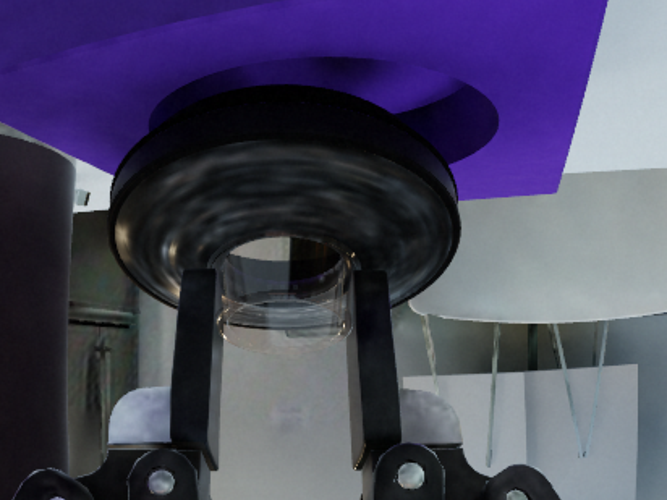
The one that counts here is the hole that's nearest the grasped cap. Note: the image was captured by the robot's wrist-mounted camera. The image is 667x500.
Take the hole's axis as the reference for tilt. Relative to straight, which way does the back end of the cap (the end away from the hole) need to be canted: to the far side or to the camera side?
Far side
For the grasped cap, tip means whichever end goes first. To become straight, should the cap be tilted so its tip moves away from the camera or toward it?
It should be tilted so its tip moves toward the camera.
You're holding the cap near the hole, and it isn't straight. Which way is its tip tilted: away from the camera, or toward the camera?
away
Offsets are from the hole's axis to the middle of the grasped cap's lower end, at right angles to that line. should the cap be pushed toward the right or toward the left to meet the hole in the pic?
toward the right
